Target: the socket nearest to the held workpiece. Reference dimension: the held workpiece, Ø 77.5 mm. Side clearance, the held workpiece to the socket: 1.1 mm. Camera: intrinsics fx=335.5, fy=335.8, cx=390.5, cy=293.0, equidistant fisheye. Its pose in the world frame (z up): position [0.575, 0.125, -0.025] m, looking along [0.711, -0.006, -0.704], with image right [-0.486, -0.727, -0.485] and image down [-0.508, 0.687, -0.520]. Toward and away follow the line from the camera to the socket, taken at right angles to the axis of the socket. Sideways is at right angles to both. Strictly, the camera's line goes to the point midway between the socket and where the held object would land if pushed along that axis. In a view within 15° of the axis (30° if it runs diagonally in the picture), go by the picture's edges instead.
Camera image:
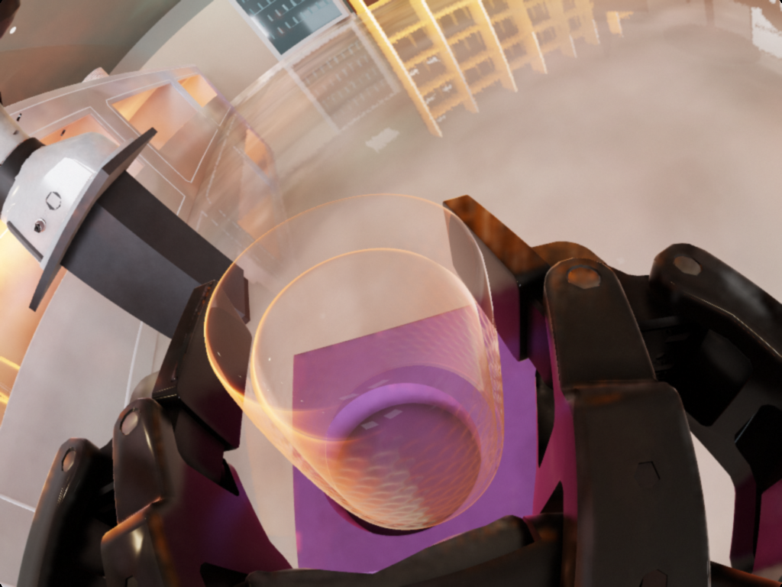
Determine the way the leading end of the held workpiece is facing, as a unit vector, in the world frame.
[0.02, 0.32, -0.95]
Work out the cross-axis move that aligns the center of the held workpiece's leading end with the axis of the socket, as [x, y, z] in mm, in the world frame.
[5.8, 7.8, 2.6]
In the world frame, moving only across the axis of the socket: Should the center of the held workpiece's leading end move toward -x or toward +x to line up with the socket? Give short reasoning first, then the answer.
Move to the right ≈ -8.4 mm, along [-0.04, -0.95, -0.31]
Move further from the camera ≈ 5.5 mm, along [1.00, -0.03, -0.01]
x: -8.4 × -0.04 + 5.5 × 1.0 = 5.8 mm
Final answer: +x
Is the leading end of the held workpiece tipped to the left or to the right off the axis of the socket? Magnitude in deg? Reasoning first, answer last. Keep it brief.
Leading end at (408, 438)
50 mm back along its center line: (379, 378)
If it were straight, that would be at (376, 377)
The difference has a component of 1.7 px to the right
At about 3.39 px/mm, that's 1.7 / 3.39 = 0.5 mm
Its tail end leans asin(0.5 / 50) = 1° that way, so its leading end points to the left
Final answer: Left, 1°
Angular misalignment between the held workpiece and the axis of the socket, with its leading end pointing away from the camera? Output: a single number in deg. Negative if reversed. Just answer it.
1
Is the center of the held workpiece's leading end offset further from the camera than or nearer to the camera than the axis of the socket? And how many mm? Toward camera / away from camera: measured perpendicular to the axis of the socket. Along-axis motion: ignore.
Nearer, 5.5 mm
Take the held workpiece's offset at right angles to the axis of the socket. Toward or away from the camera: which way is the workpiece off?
Toward the camera
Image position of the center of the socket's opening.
(395, 453)
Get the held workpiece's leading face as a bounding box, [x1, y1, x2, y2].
[321, 362, 503, 529]
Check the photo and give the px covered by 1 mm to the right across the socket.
2.1
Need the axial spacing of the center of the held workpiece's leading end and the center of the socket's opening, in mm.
20.4 mm
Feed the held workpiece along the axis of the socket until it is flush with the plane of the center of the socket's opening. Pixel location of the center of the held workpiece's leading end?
(416, 453)
